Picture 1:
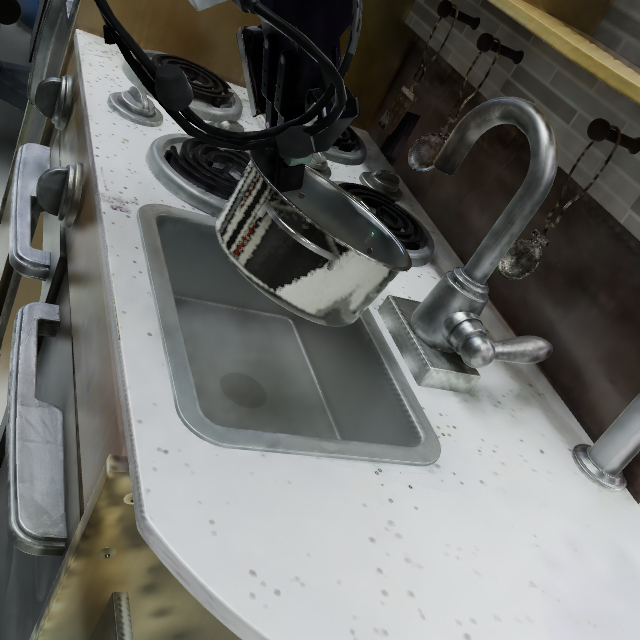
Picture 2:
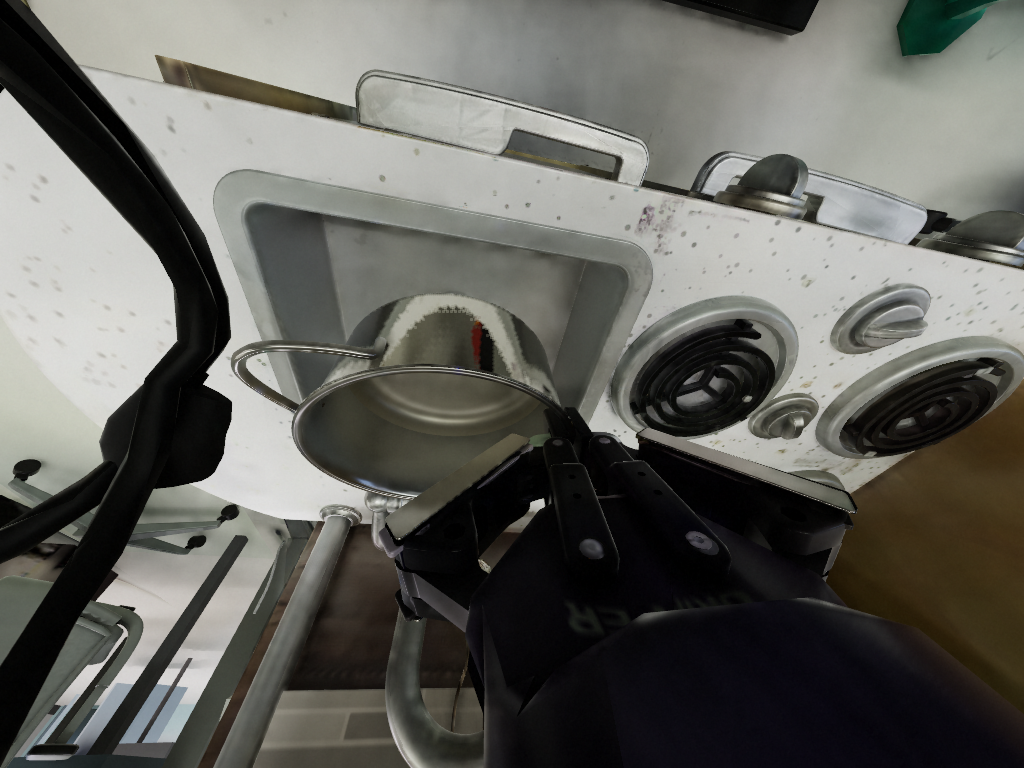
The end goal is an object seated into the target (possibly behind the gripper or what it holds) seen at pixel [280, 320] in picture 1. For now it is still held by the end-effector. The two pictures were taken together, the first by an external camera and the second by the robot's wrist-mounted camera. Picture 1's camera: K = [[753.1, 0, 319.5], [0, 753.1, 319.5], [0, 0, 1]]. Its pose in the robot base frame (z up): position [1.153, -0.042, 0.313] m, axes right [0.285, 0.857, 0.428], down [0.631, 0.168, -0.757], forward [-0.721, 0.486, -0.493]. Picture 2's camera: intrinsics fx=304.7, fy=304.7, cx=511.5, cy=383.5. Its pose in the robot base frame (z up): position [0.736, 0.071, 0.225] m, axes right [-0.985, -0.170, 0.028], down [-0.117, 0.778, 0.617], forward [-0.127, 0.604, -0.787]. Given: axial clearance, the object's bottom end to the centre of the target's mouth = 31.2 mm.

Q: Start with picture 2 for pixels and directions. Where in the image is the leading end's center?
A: (452, 366)

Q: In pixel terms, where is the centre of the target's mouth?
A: (447, 353)

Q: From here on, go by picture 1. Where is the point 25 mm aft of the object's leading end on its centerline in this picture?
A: (302, 248)

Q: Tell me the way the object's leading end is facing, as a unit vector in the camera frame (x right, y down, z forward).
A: [-0.57, 0.74, 0.34]

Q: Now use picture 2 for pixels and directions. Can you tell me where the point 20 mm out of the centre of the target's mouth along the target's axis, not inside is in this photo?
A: (442, 369)

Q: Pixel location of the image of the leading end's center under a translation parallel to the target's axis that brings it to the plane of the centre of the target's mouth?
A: (458, 341)

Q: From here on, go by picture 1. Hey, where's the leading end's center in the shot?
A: (282, 276)

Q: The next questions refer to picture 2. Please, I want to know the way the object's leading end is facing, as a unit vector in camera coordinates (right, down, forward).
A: [-0.05, -0.76, 0.64]

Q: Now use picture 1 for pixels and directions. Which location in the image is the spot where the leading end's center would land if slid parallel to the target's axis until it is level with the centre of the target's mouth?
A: (264, 310)

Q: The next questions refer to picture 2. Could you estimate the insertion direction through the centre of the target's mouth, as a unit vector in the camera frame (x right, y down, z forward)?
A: [-0.03, -0.62, 0.79]

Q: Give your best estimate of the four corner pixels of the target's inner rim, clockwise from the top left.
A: (234, 197), (637, 268), (566, 440), (306, 415)

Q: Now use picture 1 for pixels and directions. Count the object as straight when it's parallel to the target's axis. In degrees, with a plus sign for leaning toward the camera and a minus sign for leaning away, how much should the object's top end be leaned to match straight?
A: +9°

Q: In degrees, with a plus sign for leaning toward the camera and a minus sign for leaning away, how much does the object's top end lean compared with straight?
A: -9°

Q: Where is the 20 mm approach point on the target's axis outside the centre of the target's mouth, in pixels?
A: (292, 298)

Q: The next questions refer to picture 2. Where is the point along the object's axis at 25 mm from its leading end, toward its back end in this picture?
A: (449, 398)

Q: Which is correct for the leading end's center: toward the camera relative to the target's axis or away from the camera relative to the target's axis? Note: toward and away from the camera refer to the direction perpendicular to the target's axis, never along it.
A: toward

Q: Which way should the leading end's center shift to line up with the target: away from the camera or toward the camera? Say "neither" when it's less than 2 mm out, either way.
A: away

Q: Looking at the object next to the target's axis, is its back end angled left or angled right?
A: right

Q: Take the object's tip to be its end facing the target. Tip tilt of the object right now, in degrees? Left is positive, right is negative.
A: +5°
